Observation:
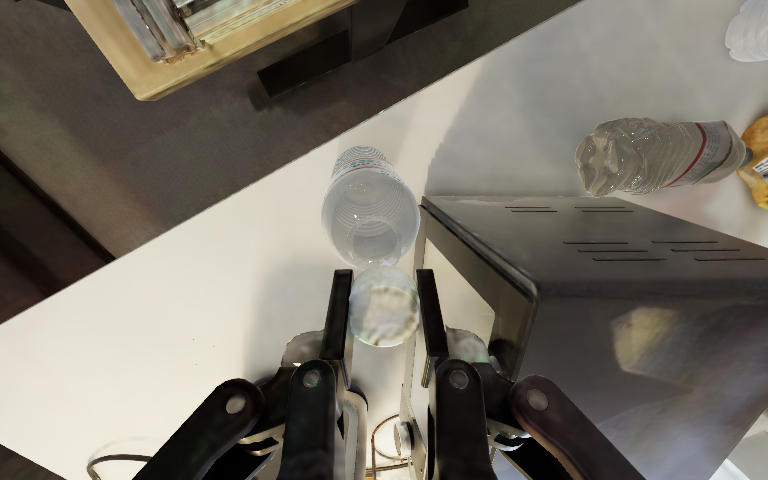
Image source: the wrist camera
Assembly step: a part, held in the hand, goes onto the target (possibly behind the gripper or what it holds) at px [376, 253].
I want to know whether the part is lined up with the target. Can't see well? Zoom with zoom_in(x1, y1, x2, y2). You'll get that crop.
zoom_in(290, 200, 440, 350)
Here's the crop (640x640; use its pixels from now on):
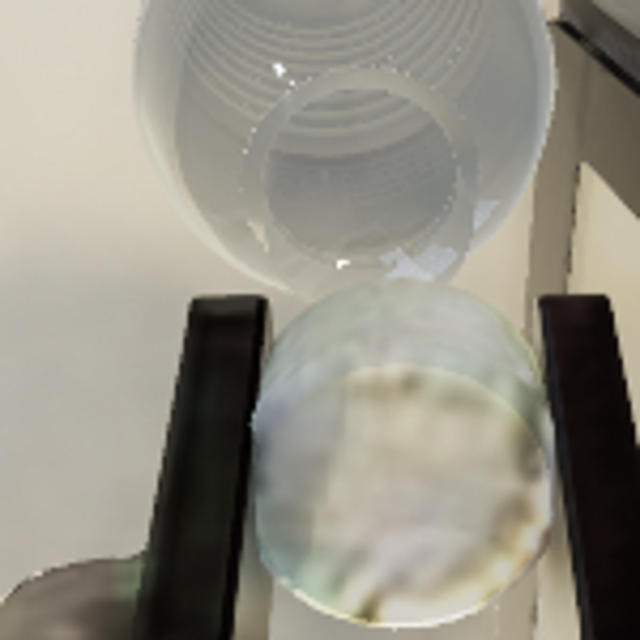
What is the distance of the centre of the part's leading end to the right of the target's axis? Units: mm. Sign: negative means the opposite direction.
-0.3
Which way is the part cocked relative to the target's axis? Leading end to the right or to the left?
Right
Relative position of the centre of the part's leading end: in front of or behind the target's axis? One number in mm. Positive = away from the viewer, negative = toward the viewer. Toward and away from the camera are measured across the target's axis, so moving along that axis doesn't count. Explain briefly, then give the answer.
Leading end at [399, 414], target at [370, 229]
Gap along the axis ≈ 33.9 mm
Pushed straight on, it lands at [370, 245]
Its miss has a component of 15.4 px away from the viewer
Scale that way ≈ 7.7 px/mm
Offset = 15.4 / 7.7 = 2.0 mm
=> 2.0
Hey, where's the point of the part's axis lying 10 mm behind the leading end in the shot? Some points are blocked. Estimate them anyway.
[401, 472]
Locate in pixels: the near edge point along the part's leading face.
[377, 279]
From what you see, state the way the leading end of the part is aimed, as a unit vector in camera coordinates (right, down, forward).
[-0.01, -0.30, 0.95]
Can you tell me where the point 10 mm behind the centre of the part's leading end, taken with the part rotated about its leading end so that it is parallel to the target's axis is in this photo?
[412, 483]
